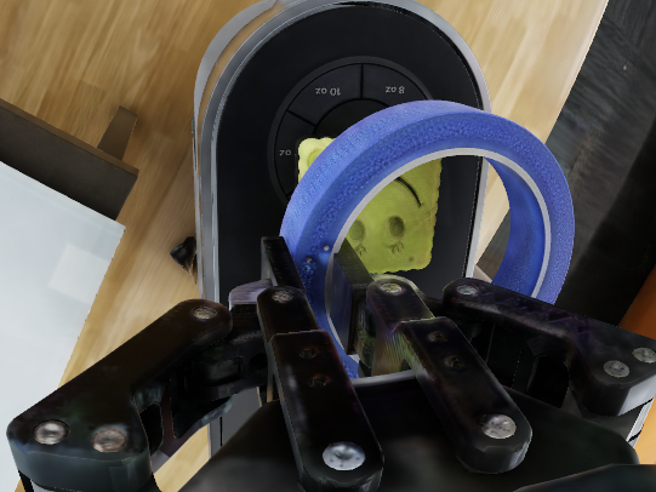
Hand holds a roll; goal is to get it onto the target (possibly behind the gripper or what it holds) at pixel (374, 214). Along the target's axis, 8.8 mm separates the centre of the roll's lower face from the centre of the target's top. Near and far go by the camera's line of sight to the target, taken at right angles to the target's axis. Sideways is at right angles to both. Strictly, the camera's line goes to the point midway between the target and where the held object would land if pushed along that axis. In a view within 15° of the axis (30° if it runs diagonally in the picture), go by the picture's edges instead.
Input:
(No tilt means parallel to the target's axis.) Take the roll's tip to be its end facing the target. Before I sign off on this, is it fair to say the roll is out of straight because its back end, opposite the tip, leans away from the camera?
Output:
No
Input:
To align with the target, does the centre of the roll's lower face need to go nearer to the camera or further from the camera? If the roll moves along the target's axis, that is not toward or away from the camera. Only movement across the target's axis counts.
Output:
Nearer
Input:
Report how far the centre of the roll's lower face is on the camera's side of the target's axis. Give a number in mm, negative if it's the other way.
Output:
-17
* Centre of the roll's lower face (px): (419, 245)
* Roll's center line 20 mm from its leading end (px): (441, 268)
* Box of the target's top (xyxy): [302, 142, 445, 282]
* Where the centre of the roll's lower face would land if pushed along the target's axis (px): (410, 235)
